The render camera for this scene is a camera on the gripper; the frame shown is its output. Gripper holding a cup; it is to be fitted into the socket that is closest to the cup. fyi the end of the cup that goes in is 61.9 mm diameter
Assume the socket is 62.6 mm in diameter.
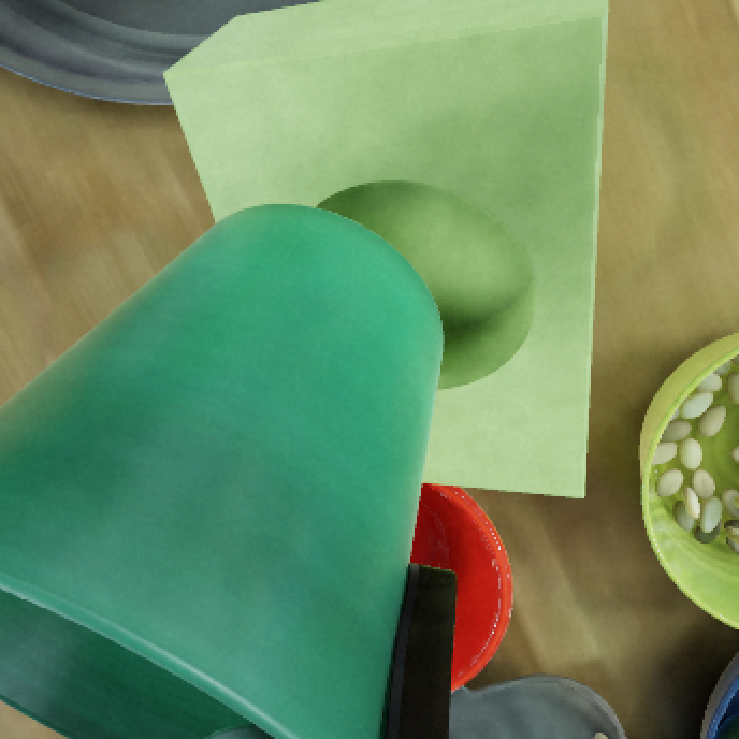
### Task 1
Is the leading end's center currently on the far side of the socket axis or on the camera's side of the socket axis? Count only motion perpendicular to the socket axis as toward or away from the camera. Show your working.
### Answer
Leading end at (315,315), socket at (403,298)
Gap along the axis ≈ 25.6 mm
Pushed straight in, it lands at (346,250)
Its miss has a component of 23.0 px towards the camera
Scale that way ≈ 3.31 px/mm
Offset = 23.0 / 3.31 = 6.9 mm
=> camera's side

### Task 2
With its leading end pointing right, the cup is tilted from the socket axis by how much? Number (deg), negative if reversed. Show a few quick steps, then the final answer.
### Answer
Leading end at (315,315)
50 mm back along its center line: (208,507)
If it were straight, that would be at (223,504)
The difference has a component of 14.0 px left
At about 6.14 px/mm, that's 14.0 / 6.14 = 2.3 mm
Its back end leans asin(2.3 / 50) = 3° that way, so its leading end points right
=> 3

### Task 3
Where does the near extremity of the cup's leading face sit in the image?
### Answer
(349,213)

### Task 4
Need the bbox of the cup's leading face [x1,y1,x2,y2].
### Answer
[197, 200, 444, 405]

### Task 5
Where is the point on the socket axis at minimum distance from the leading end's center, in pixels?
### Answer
(379,366)
